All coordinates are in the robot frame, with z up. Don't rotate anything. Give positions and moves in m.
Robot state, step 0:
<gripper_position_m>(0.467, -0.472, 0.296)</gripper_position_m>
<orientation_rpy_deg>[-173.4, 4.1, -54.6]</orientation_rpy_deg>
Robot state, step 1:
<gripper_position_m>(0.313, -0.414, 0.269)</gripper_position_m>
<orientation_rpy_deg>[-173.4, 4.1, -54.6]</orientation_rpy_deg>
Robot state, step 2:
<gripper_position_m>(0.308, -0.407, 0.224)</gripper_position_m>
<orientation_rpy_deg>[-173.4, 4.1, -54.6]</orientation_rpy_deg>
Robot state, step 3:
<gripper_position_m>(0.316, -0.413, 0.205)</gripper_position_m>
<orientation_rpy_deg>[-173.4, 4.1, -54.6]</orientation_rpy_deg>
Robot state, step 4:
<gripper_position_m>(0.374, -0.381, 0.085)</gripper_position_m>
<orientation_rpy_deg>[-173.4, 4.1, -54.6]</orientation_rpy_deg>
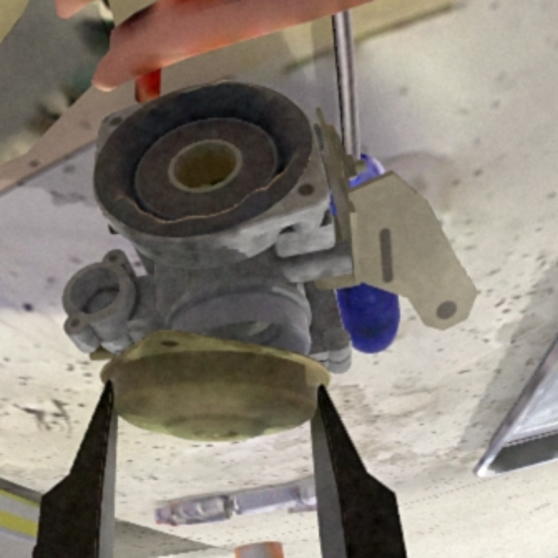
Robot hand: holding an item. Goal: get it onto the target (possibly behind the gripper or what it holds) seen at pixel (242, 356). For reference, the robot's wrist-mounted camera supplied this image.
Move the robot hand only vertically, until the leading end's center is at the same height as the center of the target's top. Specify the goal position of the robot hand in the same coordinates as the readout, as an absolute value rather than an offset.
(0.374, -0.381, 0.075)

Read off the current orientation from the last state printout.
[-173.4, 4.1, -54.6]

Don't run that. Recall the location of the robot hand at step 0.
(0.467, -0.472, 0.296)
